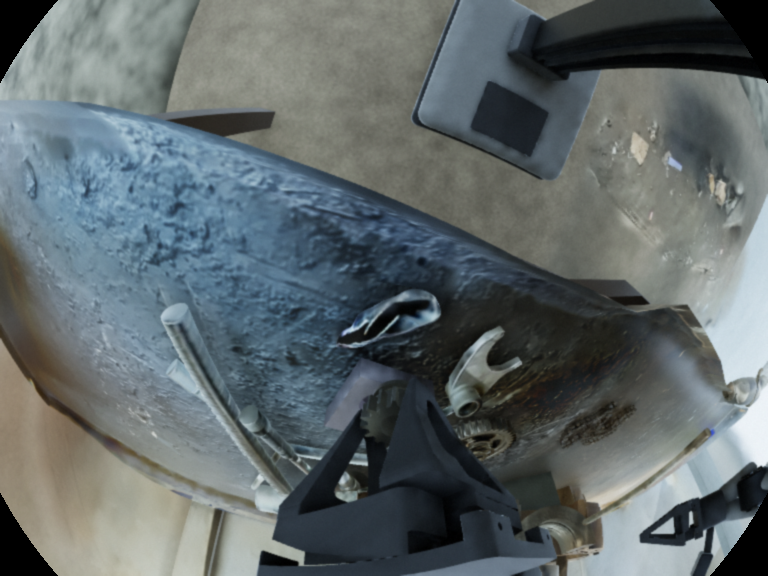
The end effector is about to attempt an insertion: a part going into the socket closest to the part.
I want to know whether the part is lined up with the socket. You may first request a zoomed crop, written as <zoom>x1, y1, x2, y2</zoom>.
<zoom>320, 300, 460, 440</zoom>
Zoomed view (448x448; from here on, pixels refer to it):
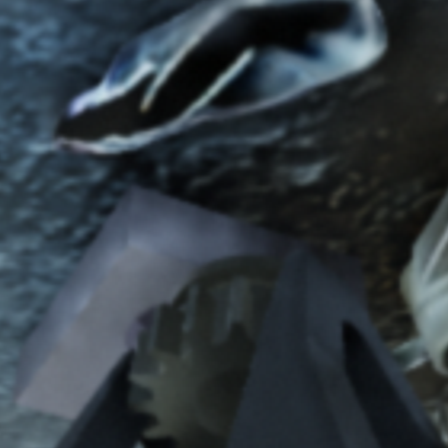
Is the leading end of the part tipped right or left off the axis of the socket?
Right
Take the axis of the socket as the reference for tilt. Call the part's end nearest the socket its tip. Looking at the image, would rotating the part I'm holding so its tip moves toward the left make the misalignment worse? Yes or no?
No
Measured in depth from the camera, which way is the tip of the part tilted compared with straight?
Away from the camera
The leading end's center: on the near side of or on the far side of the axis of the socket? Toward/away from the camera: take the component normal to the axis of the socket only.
Near side
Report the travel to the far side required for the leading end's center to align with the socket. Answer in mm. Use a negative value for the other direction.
21.9
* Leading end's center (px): [251, 317]
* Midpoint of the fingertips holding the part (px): [233, 320]
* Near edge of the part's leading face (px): [252, 254]
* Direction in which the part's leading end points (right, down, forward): [0.08, -0.37, 0.93]
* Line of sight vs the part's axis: 43 deg
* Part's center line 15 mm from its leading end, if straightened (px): [254, 387]
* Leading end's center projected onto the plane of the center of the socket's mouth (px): [249, 276]
